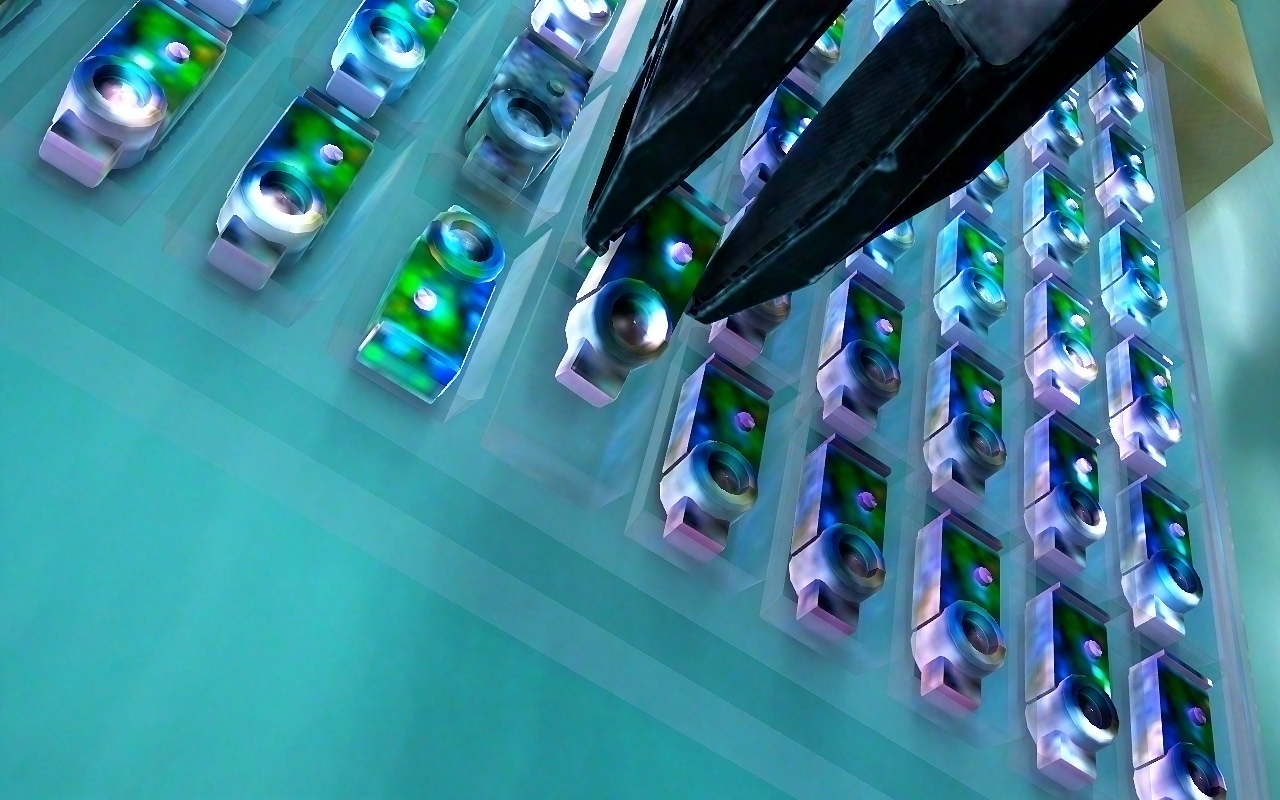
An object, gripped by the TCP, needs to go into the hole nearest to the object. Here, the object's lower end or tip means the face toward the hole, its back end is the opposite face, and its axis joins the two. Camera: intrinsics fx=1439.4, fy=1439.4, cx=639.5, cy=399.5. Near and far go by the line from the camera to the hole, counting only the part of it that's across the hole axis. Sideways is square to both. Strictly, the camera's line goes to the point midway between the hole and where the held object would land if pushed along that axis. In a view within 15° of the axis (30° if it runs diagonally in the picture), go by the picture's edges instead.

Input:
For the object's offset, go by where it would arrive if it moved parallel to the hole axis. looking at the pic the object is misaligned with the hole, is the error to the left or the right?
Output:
to the left

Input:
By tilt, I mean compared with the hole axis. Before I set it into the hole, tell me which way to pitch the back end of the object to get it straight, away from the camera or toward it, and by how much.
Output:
Away from the camera by 21°

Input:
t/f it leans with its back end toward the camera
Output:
true

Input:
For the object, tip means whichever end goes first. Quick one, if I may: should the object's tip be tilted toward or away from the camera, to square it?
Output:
Toward

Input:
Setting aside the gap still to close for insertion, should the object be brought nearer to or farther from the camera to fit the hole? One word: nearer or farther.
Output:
nearer
